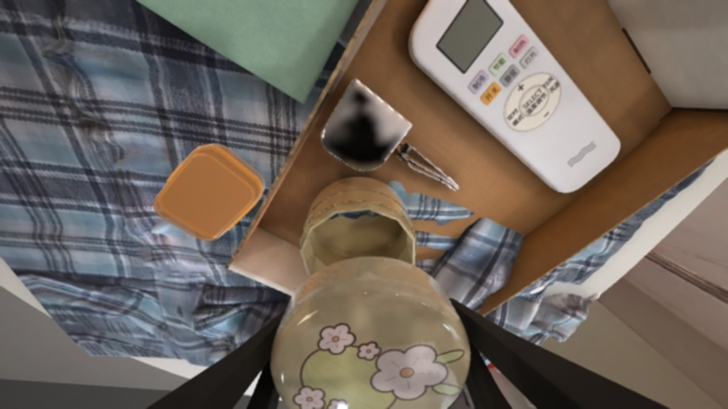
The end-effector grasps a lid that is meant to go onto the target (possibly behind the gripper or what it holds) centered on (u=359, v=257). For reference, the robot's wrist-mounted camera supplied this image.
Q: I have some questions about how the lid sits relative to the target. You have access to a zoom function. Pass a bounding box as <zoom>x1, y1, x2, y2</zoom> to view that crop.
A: <zoom>130, 79, 460, 409</zoom>
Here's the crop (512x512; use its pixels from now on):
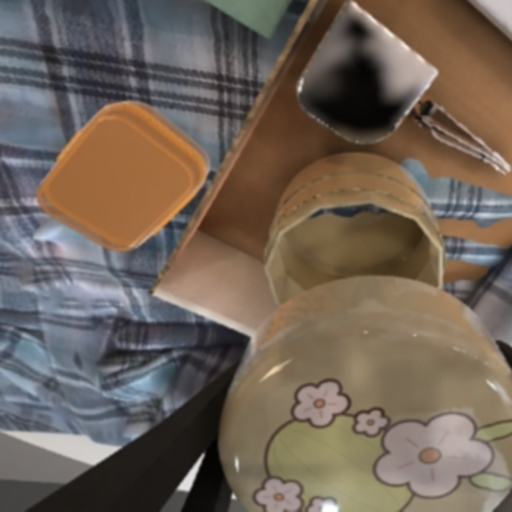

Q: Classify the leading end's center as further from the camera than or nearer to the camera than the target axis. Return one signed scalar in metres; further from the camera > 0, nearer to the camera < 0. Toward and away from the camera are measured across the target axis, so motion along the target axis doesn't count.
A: 0.0055

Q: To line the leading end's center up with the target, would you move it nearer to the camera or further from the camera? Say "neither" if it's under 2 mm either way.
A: Nearer

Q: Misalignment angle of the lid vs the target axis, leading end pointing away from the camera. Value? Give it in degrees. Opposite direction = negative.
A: 12

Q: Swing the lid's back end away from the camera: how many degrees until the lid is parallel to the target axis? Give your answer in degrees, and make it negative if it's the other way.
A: 12

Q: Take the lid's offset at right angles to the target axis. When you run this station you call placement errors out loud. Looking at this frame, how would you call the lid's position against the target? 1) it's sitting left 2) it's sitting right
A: 2

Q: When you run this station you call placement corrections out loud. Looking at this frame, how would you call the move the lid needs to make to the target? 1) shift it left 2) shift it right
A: 1
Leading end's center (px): (371, 392)
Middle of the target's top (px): (356, 277)
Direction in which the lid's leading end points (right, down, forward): [-0.03, -0.29, 0.96]
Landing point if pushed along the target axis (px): (364, 288)
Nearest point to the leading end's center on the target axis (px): (360, 381)
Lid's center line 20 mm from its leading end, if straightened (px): (377, 477)
